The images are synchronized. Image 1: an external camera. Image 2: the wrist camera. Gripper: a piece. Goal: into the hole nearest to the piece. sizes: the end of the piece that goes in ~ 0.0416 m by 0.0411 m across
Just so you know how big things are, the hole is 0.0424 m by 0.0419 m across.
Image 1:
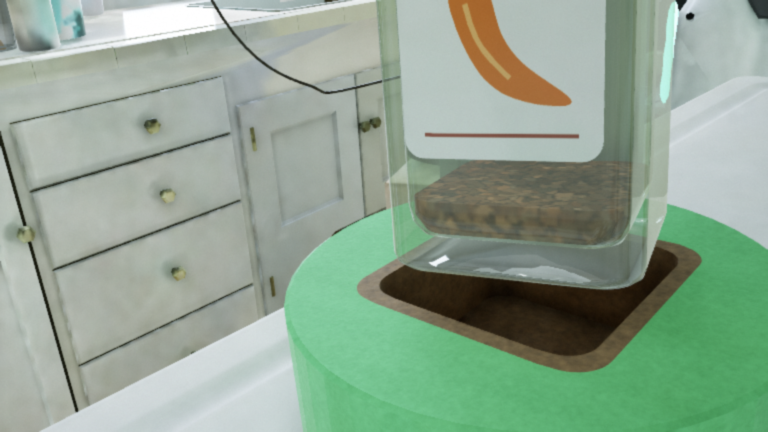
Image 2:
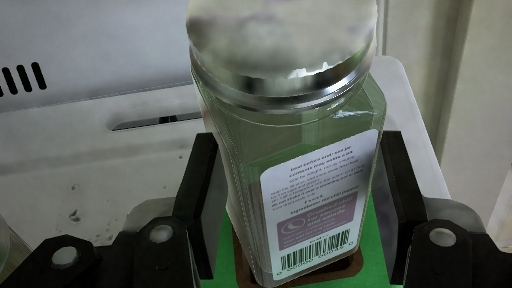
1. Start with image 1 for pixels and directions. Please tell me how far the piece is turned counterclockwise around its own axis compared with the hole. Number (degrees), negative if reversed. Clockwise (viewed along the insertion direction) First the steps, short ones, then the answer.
Across its leading end, its midline runs from (433, 236) to (654, 253)
Matched to the hole, that would run from (447, 228) to (646, 264)
So it's rolled about 15° counterclockwise
Answer: 15
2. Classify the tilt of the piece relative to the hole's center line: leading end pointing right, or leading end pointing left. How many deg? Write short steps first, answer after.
Leading end at (536, 244)
30 mm back along its center line: (534, 77)
If it were straight, that would be at (536, 80)
The difference has a component of 2.4 px left
At about 6.12 px/mm, that's 2.4 / 6.12 = 0.4 mm
Its rear end leans asin(0.4 / 30) = 1° that way, so its leading end points right
Answer: Right, 1°
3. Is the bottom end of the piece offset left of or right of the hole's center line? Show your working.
Leading end at (536, 244), hole at (528, 270)
Gap along the axis ≈ 4.7 mm
Pushed straight in, it lands at (536, 267)
Its miss has a component of 7.7 px right
Scale that way ≈ 5.58 px/mm
Offset = 7.7 / 5.58 = 1.4 mm
Answer: Right
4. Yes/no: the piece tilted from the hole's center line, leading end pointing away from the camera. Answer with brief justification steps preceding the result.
If it were straight, the piece would be seen about 65° from end-on
It's seen about 71° from end-on
Its rear end leans 71 - 65 = 6° away from the camera, so its leading end points towards the camera
Answer: No
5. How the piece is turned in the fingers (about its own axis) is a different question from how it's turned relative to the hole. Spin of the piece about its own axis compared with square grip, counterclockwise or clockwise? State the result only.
Counterclockwise
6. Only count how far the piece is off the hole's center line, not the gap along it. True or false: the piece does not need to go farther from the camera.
True
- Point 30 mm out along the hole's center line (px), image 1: (528, 110)
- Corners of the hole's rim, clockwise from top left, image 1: (366, 288), (494, 210), (688, 254), (580, 365)
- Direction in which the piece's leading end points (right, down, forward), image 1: [0.07, 0.96, 0.27]
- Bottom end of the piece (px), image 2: (290, 226)
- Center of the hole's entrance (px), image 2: (292, 228)
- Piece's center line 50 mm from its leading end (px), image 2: (286, 153)
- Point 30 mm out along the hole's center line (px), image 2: (283, 184)
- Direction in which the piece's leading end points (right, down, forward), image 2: [0.08, 0.59, 0.80]
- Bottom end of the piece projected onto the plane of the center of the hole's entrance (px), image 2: (291, 233)
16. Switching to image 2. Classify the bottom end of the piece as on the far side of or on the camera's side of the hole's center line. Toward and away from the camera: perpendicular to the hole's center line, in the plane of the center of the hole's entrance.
Camera's side
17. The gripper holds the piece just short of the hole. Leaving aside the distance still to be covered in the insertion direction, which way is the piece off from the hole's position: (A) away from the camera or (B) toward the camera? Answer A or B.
B
